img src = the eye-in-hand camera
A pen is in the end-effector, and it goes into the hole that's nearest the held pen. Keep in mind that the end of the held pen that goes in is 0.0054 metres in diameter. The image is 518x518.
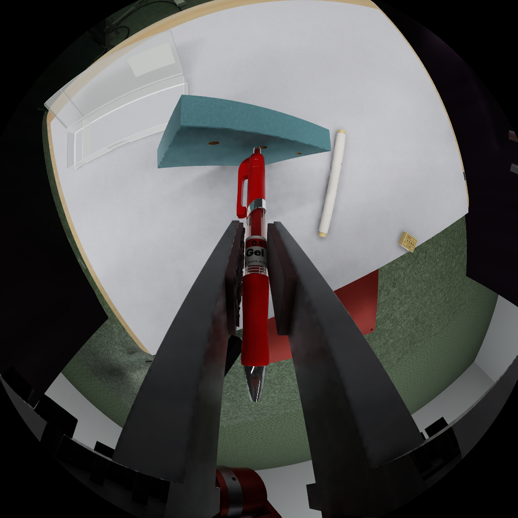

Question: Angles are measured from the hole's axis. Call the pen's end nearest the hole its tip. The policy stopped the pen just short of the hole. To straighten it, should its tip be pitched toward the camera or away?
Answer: Its tip should be pitched toward the camera.
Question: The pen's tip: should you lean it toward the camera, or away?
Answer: toward
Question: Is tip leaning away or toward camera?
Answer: away
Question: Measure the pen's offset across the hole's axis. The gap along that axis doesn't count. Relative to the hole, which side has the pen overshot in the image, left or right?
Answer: Left
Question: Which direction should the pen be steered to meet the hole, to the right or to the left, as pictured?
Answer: It should be steered to the right.
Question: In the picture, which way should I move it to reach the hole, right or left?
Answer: right
